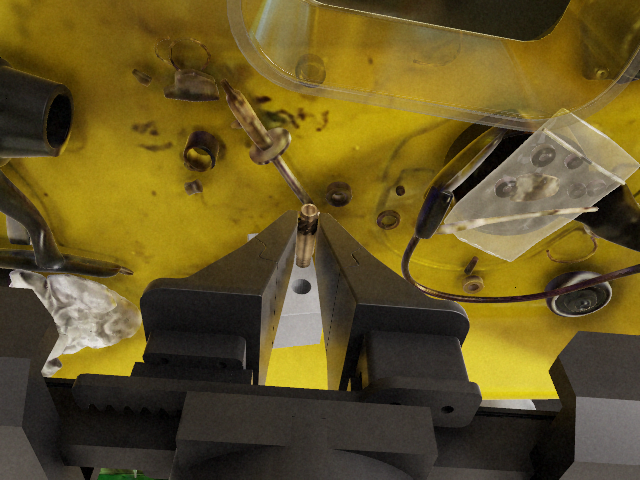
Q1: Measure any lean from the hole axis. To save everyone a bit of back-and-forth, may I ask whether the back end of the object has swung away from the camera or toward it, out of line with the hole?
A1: Toward
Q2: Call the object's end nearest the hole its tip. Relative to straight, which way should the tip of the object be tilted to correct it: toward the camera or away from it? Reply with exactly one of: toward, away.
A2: toward
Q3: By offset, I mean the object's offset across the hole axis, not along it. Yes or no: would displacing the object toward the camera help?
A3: Yes
